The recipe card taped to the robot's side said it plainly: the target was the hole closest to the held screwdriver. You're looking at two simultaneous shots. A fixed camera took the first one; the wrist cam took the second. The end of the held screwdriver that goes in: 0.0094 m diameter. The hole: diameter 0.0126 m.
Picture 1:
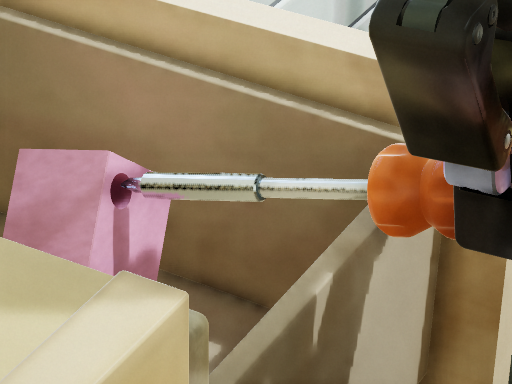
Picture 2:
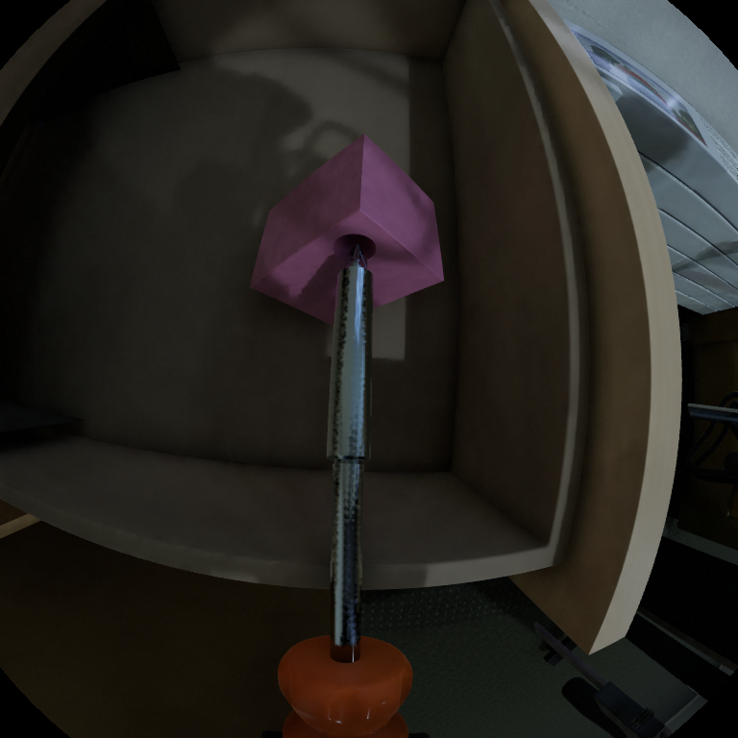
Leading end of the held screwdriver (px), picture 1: (121, 184)
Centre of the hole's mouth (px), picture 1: (121, 191)
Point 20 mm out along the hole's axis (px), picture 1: (168, 192)
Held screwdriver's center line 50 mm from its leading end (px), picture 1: (242, 187)
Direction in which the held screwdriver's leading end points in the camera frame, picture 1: [-0.85, -0.02, 0.53]
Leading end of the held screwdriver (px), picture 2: (357, 244)
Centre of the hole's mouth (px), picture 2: (354, 248)
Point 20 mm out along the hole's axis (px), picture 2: (351, 307)
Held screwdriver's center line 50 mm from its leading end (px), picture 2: (349, 424)
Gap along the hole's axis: 0.0003 m
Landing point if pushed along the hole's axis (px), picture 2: (357, 244)
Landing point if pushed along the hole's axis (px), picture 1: (120, 184)

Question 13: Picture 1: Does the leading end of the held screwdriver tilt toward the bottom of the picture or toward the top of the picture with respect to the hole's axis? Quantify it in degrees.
Down, 1 deg

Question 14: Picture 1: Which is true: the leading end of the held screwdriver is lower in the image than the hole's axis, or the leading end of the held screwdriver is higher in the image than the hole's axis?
Higher

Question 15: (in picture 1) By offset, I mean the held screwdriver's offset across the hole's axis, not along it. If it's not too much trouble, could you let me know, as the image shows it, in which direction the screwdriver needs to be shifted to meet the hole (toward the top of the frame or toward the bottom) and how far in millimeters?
Toward the bottom of the frame, 2.1 mm

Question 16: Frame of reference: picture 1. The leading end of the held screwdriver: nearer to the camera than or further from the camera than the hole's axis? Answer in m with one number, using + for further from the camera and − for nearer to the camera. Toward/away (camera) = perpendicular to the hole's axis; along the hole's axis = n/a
-0.0005

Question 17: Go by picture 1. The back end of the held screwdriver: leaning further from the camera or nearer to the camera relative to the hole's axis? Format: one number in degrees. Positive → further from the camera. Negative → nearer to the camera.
0
